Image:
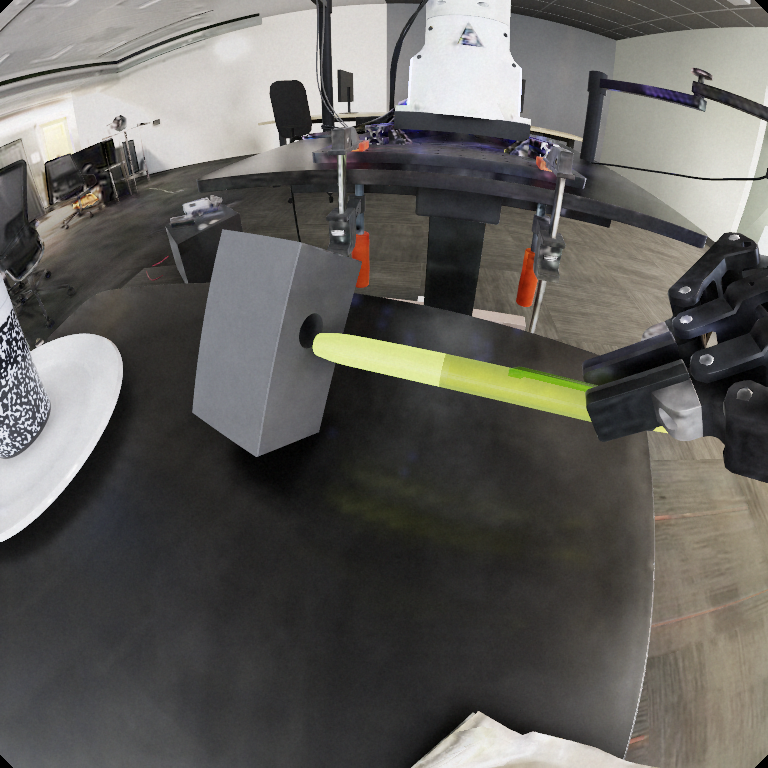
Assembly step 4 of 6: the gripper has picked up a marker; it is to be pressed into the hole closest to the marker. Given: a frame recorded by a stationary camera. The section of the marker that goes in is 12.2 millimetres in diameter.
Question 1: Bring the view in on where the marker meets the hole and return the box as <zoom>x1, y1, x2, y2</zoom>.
<zoom>280, 290, 440, 450</zoom>
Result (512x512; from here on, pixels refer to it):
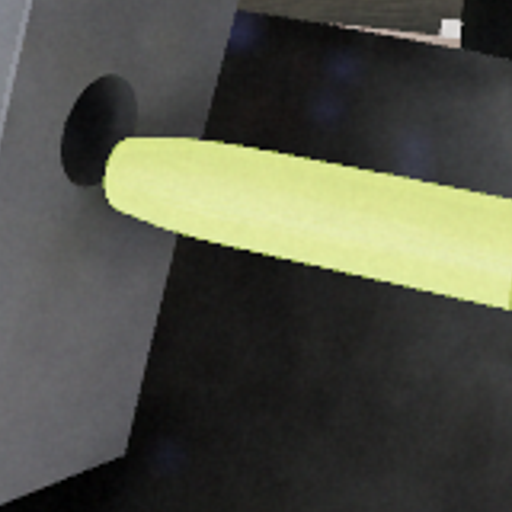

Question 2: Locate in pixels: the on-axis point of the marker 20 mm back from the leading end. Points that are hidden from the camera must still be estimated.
(266, 202)

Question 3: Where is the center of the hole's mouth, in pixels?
(100, 131)

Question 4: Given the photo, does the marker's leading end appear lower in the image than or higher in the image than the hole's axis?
Lower

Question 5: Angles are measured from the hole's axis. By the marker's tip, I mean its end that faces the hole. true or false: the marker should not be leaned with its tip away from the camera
false

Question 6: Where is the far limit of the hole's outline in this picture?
(130, 143)

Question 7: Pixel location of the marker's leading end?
(118, 171)

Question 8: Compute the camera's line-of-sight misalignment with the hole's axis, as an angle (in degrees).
55

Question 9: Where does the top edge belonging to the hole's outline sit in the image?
(121, 76)

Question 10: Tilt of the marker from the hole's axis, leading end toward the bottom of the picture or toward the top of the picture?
Down

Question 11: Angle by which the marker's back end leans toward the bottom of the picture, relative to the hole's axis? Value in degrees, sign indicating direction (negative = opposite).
-9

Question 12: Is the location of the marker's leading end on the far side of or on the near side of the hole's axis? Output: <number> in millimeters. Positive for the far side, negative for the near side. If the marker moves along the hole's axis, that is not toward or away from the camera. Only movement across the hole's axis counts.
3.8

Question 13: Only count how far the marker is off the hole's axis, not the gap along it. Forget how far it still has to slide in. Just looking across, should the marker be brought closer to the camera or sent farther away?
closer

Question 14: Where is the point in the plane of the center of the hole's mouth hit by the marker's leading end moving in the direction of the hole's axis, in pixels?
(104, 166)

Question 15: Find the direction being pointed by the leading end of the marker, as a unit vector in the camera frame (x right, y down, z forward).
[-0.95, -0.22, 0.22]
